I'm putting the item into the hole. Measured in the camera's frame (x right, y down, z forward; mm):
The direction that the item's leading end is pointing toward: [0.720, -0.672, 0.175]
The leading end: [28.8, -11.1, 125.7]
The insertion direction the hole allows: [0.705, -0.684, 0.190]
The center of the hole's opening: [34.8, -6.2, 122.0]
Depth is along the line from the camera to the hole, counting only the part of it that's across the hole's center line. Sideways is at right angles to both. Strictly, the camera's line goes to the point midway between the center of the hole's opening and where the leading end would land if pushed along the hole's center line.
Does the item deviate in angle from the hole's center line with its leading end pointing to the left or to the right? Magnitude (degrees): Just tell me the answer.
Right, 1°

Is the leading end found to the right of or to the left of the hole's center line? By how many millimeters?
Left, 8.2 mm

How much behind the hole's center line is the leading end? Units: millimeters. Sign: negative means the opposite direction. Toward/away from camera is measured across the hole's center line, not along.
2.7

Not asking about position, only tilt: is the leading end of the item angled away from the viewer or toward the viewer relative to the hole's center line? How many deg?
Toward, 1°
